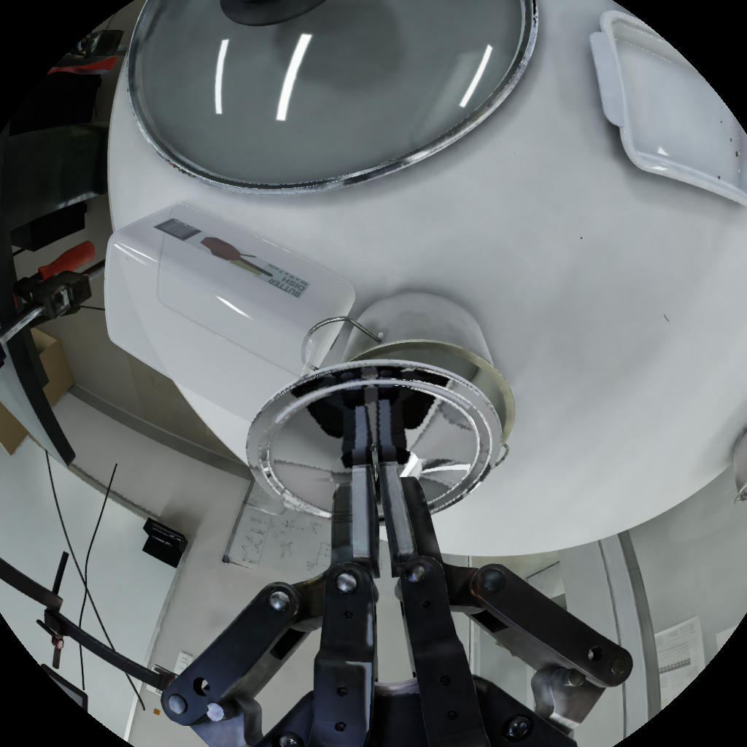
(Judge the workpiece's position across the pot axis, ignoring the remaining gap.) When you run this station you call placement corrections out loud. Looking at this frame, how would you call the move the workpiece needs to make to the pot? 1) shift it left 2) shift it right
2

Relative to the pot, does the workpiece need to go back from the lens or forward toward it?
Back from the lens, 11 mm.

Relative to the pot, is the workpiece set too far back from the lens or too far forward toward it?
Too far forward toward the lens, 11 mm.

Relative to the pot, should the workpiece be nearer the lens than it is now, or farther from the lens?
Farther

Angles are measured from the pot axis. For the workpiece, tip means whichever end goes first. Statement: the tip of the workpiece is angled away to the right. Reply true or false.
false

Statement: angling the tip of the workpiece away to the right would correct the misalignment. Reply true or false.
true

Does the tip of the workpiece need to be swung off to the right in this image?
Yes.
